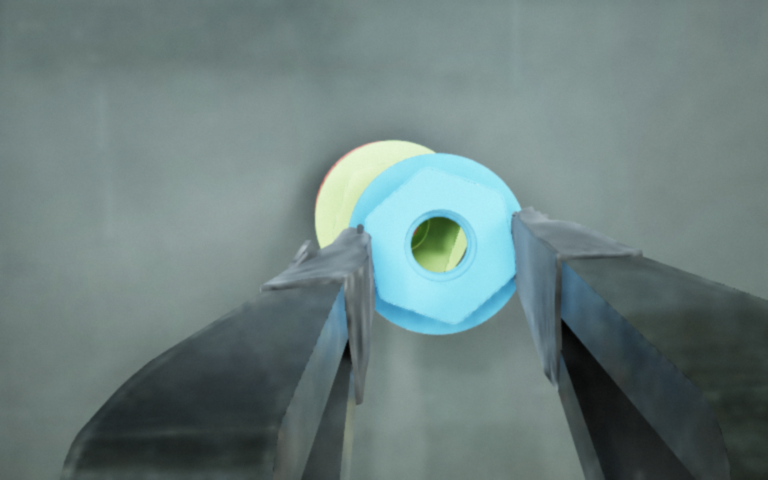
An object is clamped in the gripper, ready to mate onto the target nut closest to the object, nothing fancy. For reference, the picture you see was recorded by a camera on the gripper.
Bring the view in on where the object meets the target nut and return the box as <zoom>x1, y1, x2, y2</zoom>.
<zoom>230, 120, 570, 460</zoom>
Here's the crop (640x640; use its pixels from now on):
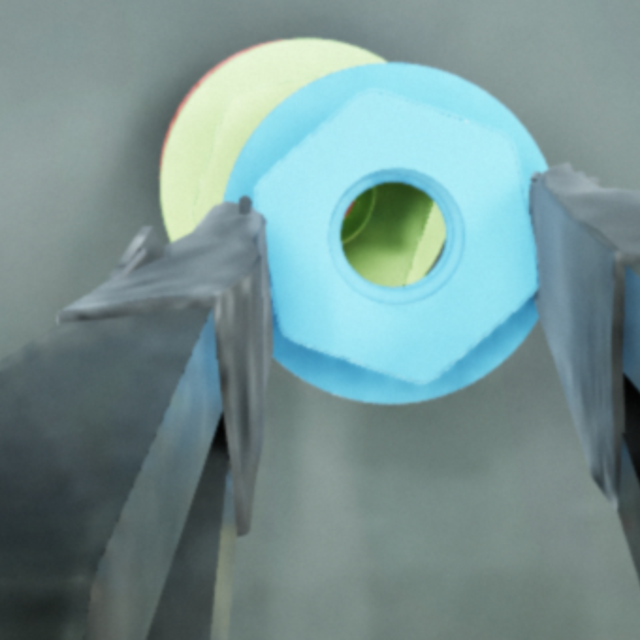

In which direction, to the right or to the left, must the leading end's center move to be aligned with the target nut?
Left

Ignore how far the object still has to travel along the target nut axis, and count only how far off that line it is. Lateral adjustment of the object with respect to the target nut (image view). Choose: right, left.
Left

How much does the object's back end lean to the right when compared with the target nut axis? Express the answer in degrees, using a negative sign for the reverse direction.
-4.5

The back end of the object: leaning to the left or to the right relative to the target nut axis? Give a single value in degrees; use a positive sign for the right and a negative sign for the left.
-4.5

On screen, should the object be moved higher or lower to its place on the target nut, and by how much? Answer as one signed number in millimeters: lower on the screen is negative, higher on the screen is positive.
+3.6 mm

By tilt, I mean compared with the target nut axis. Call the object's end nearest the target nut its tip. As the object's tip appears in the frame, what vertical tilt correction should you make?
Tip tilted up

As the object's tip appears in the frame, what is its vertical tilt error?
Tip tilted down
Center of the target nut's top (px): [317, 192]
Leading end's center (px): [389, 233]
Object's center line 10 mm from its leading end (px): [394, 235]
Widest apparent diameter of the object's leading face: 339 px
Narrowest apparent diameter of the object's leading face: 336 px
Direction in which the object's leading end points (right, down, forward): [0.01, -0.02, 1.00]

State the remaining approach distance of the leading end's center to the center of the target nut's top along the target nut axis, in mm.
Hard to tell when looking along the axis: roughly 8 to 26 mm. A look from the side would help.
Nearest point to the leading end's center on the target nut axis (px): [327, 197]
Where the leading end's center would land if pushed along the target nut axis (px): [375, 225]
